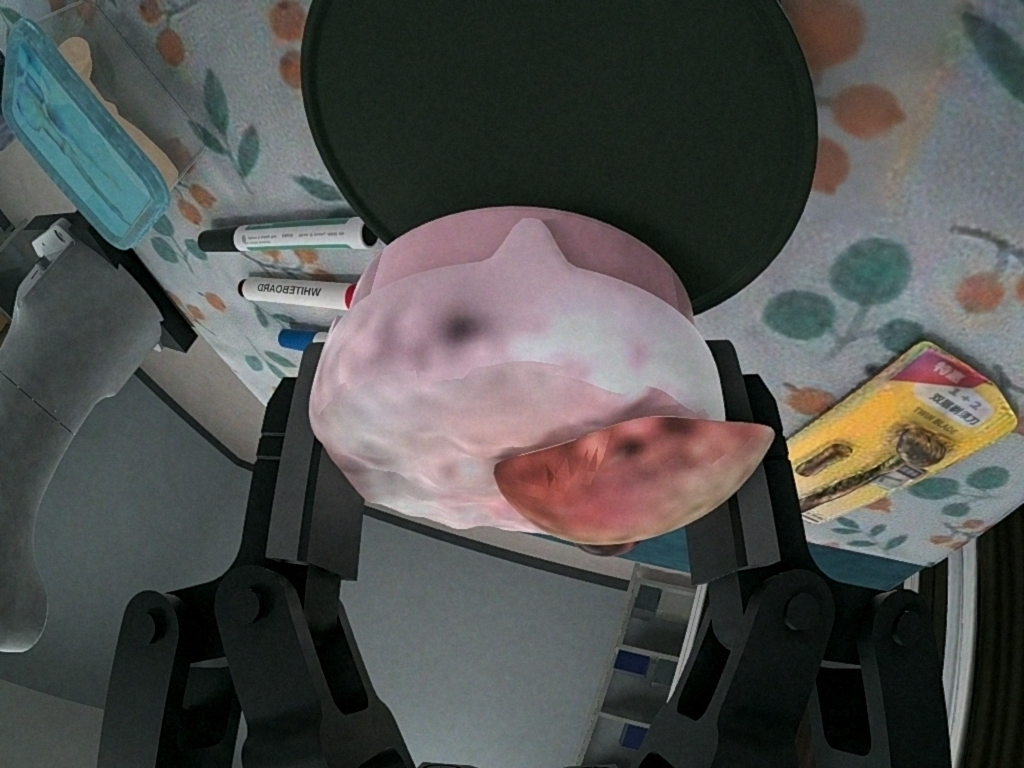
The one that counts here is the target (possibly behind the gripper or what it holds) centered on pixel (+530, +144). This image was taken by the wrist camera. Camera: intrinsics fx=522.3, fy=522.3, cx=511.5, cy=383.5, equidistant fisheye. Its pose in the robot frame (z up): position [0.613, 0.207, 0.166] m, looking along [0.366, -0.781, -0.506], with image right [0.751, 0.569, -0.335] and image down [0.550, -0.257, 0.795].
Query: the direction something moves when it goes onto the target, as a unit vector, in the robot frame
[0.00, 0.00, -1.00]

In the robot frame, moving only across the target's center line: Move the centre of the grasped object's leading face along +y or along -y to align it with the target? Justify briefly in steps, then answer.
Move right ≈ -12.9 mm, along [0.95, 0.32, 0.00]
Move to the far side ≈ -30.2 mm, along [0.32, -0.95, 0.00]
y: -12.9 × 0.32 + -30.2 × -0.95 = 24.6 mm
Answer: +y

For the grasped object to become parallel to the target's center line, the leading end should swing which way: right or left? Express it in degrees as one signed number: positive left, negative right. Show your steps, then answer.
Leading end at [521, 331]
30 mm back along its center line: [513, 487]
If it were straight, that would be at [458, 475]
The difference has a component of 53.6 px right
At about 6.36 px/mm, that's 53.6 / 6.36 = 8.4 mm
Its back end leans asin(8.4 / 30) = 16° that way, so its leading end points left
Answer: -16

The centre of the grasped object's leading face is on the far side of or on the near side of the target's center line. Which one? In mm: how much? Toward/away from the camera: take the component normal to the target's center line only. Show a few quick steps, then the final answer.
Leading end at [521, 331], target at [530, 144]
Gap along the axis ≈ 10.9 mm
Pushed straight on, it lands at [539, 290]
Its miss has a component of 126.2 px to the far side
Scale that way ≈ 4.18 px/mm
Offset = 126.2 / 4.18 = 30.2 mm
Answer: 30.2 mm to the far side
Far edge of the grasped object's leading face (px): [479, 406]
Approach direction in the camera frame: [0.34, -0.79, 0.51]
